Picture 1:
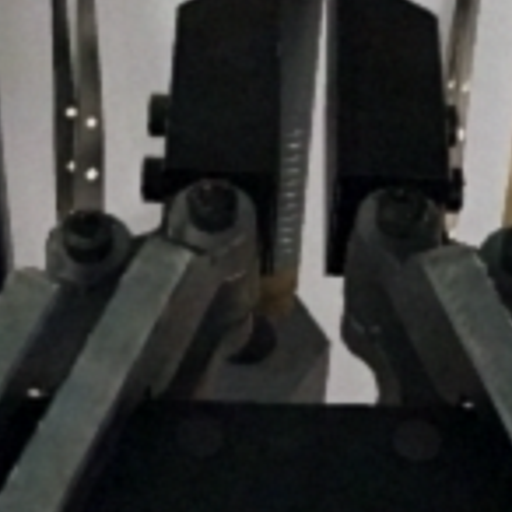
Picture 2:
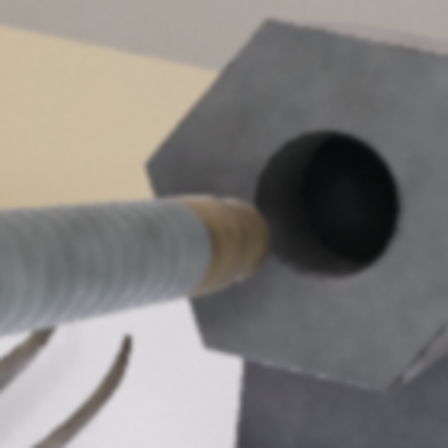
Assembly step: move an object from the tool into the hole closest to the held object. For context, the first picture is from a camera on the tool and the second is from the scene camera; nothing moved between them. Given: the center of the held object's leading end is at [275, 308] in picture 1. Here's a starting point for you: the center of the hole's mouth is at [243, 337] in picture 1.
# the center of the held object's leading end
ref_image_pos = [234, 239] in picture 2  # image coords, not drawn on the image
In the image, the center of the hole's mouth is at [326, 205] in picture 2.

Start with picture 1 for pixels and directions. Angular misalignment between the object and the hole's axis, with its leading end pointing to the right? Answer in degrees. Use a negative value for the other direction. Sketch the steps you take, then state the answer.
Leading end at [275, 308]
50 mm back along its center line: [287, 135]
If it were straight, that would be at [285, 125]
The difference has a component of 2.1 px to the right
At about 5.9 px/mm, that's 2.1 / 5.9 = 0.4 mm
Its tail end leans asin(0.4 / 50) = 0° that way
So: 0
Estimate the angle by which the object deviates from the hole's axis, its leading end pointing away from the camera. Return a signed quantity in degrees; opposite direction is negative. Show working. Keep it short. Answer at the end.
Leading end at [275, 308]
50 mm back along its center line: [287, 135]
If it were straight, that would be at [285, 125]
The difference has a component of 9.3 px nearer to the camera
At about 4.1 px/mm, that's 9.3 / 4.1 = 2.3 mm
Its tail end leans asin(2.3 / 50) = 3° that way, so its leading end points further from the camera
So: 3
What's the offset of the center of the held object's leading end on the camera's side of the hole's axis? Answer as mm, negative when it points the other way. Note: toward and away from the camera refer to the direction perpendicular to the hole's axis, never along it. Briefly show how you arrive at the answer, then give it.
Picture 1: leading end at [275, 308], hole at [243, 337]
Picture 2: leading end at [234, 239], hole at [326, 205]
Let g be the gap along the axis, d the offset away from picture 1's camera, and s the offset to the right in picture 1
s ≈ 6.2 mm
In picture 1 it looks 6.1 mm out along the axis: 0.6 g + 0.8 d - 0.02 s = 6.1
In picture 2 it looks 0.8 mm across the axis (down is positive): 0.89 d - 0.45 s = 0.8
Solving: g = 5.0 mm, d = 4.0 mm
So: -4.0
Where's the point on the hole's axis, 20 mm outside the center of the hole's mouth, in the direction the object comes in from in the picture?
[244, 273]
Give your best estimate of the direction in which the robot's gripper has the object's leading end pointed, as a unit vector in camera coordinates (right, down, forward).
[-0.09, 0.63, 0.77]
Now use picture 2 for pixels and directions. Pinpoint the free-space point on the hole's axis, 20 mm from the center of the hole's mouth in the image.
[256, 224]
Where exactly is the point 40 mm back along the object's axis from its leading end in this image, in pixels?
[44, 266]
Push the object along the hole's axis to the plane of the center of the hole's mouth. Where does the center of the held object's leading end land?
[252, 234]
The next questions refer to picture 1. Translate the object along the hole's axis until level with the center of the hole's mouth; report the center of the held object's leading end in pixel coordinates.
[274, 322]
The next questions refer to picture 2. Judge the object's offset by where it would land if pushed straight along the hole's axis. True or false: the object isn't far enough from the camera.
False
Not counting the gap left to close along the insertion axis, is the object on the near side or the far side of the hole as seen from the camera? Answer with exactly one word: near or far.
far
